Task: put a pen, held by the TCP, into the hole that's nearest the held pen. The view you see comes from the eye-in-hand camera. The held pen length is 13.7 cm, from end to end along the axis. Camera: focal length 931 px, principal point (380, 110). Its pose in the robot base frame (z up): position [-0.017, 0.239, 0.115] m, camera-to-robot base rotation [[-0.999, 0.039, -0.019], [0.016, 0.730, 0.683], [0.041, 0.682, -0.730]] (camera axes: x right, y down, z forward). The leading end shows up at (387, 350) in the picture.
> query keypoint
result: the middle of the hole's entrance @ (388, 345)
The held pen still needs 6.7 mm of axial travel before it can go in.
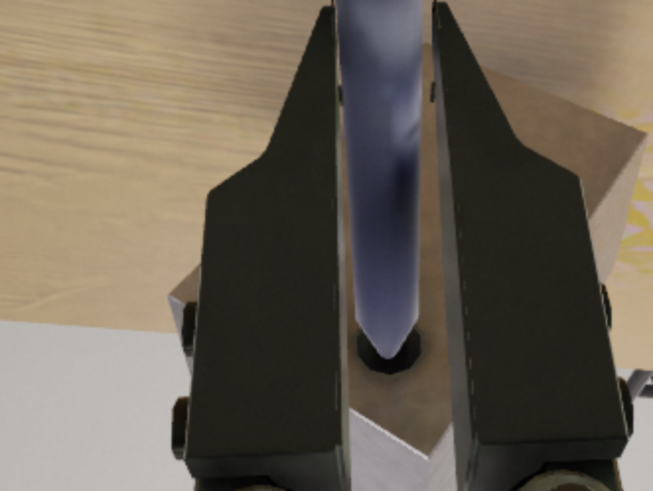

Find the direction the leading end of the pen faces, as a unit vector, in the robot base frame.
[0.00, 1.00, 0.01]
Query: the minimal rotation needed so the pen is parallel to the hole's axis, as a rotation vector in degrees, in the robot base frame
[0, 0, 0]
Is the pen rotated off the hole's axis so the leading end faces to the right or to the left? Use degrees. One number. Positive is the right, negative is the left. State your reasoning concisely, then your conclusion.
Leading end at (387, 350)
50 mm back along its center line: (383, 157)
If it were straight, that would be at (384, 158)
The difference has a component of 0.9 px to the left
At about 6.94 px/mm, that's 0.9 / 6.94 = 0.1 mm
Its back end leans asin(0.1 / 50) = 0° that way
Answer: 0
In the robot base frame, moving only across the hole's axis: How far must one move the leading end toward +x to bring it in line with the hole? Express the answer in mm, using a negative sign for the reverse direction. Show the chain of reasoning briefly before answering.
Move to the right ≈ 0.2 mm, along [-1.00, 0.00, 0.03]
Move further from the camera ≈ 5.5 mm, along [-0.03, 0.00, -1.00]
x: 0.2 × -1.0 + 5.5 × -0.03 = -0.4 mm
Answer: -0.4
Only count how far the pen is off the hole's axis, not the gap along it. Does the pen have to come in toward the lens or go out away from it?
out
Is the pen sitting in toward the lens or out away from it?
in
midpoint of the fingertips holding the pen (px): (378, 8)
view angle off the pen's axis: 33°
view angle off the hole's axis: 33°
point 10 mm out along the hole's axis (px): (388, 314)
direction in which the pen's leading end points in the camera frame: [0.02, 0.73, 0.68]
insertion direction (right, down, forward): [0.02, 0.73, 0.68]
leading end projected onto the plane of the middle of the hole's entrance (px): (388, 370)
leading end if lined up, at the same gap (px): (388, 324)
